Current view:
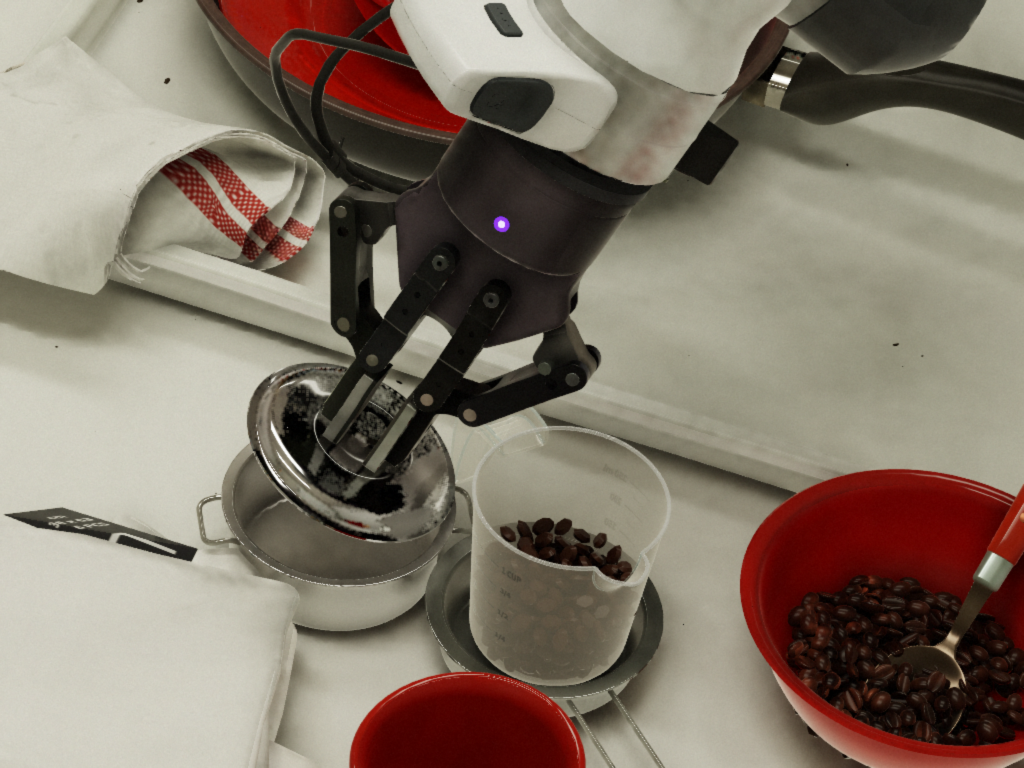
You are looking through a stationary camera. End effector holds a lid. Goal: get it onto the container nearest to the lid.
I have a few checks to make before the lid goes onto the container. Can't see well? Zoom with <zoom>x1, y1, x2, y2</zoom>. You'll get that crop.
<zoom>130, 200, 640, 710</zoom>
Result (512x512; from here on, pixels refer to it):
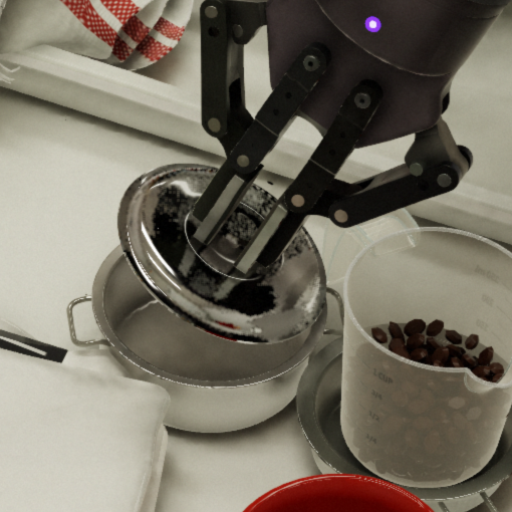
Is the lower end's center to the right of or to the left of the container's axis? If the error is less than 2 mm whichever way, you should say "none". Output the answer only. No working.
right
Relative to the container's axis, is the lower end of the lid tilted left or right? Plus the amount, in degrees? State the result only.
left, 20°
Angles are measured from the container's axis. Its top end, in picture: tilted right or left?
right
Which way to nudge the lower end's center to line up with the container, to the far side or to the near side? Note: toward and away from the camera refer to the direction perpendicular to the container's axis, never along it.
near side
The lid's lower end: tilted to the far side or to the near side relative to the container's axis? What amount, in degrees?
0°
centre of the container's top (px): (210, 301)
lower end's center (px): (222, 253)
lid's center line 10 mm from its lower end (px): (232, 238)
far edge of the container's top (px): (220, 219)
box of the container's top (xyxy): [91, 219, 327, 388]
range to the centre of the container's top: 153.6 cm
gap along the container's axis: 0.0208 m
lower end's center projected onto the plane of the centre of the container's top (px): (218, 288)
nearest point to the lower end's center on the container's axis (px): (214, 267)
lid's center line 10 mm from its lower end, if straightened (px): (224, 236)
